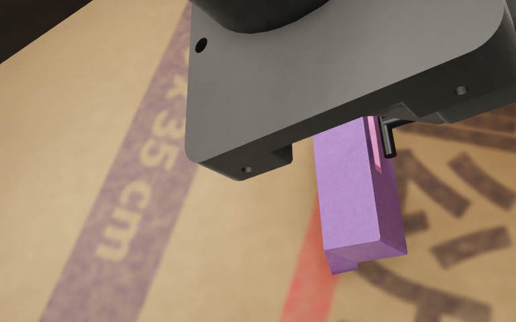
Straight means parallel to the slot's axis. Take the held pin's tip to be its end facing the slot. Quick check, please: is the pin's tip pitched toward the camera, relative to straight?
Yes

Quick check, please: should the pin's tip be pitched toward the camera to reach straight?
No

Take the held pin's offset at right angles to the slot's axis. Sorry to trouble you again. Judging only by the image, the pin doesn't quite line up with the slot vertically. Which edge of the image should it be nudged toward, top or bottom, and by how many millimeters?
Bottom, 1.8 mm
